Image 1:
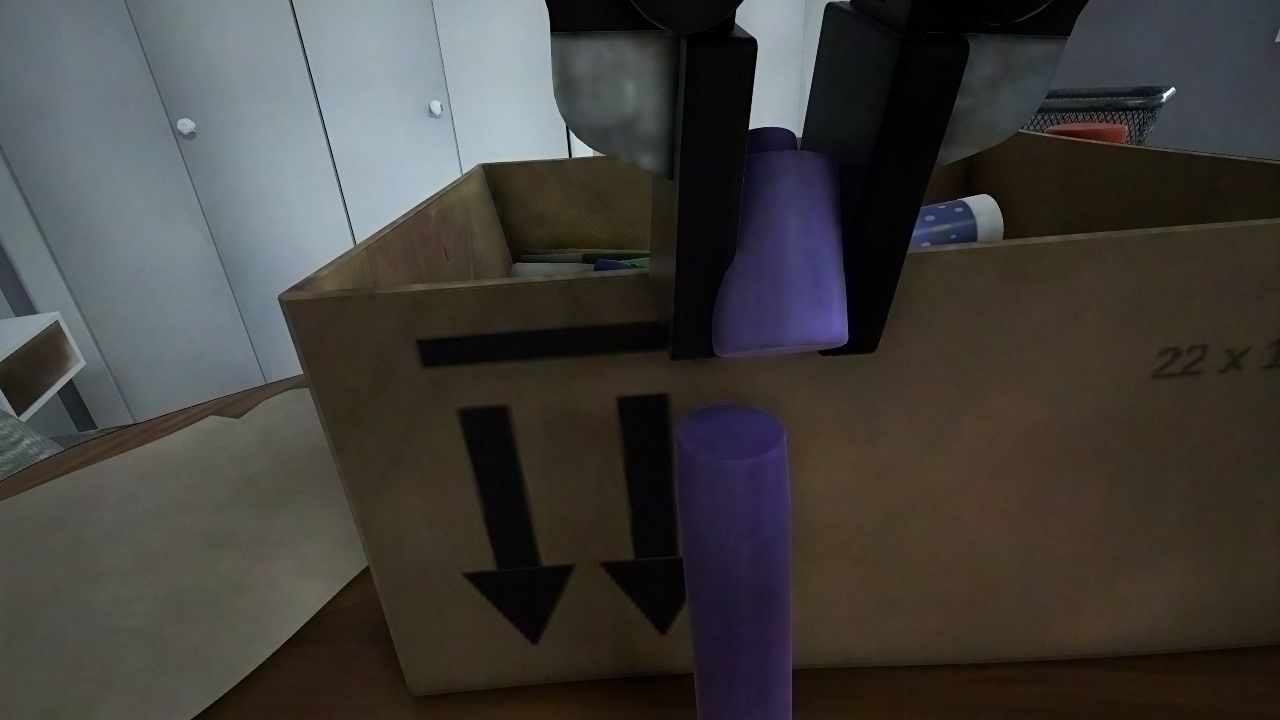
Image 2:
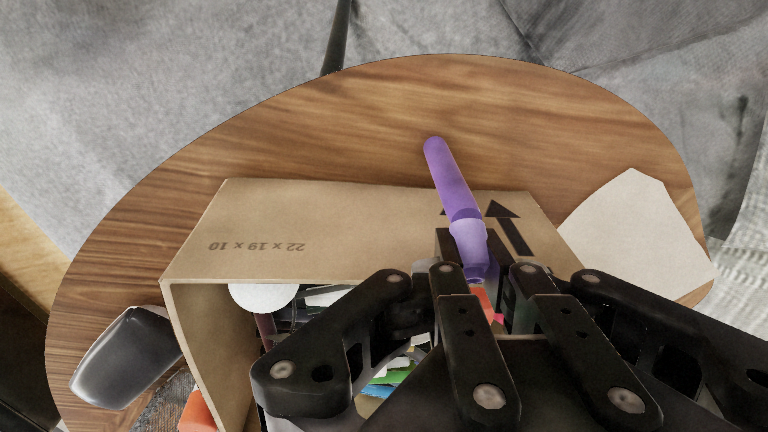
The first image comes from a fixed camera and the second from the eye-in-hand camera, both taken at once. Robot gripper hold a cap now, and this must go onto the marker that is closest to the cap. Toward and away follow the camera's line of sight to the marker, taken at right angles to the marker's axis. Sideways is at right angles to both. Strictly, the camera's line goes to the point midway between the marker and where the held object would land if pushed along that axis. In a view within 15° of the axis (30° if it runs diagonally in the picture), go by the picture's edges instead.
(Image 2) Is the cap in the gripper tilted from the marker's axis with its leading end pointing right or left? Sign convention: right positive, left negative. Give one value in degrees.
13
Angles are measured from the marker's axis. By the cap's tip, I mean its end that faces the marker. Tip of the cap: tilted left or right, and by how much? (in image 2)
Right by 13°
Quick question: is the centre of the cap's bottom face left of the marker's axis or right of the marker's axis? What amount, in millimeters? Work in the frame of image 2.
0.8 mm left
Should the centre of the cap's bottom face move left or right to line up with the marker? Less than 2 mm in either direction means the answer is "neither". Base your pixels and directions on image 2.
neither
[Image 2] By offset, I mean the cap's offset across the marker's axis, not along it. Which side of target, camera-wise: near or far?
Near.
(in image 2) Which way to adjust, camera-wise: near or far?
Far.
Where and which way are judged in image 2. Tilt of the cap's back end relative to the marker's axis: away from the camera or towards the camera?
away
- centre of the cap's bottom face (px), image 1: [779, 351]
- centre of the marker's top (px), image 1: [729, 429]
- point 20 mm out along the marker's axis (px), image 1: [726, 296]
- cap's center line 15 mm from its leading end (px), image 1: [769, 229]
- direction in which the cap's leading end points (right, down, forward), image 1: [0.07, 1.00, -0.07]
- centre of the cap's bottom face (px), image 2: [466, 225]
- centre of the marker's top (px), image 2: [466, 220]
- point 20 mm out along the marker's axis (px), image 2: [476, 246]
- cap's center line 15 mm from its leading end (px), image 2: [470, 256]
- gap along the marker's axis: 15.3 mm
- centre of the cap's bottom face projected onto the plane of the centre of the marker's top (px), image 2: [459, 206]
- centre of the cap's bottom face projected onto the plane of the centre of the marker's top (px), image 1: [778, 458]
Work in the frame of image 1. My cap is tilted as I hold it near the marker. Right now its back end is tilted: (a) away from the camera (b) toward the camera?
a
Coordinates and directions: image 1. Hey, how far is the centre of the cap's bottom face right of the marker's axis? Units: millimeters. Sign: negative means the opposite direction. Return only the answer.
6.5
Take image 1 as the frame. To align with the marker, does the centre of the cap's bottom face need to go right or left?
left
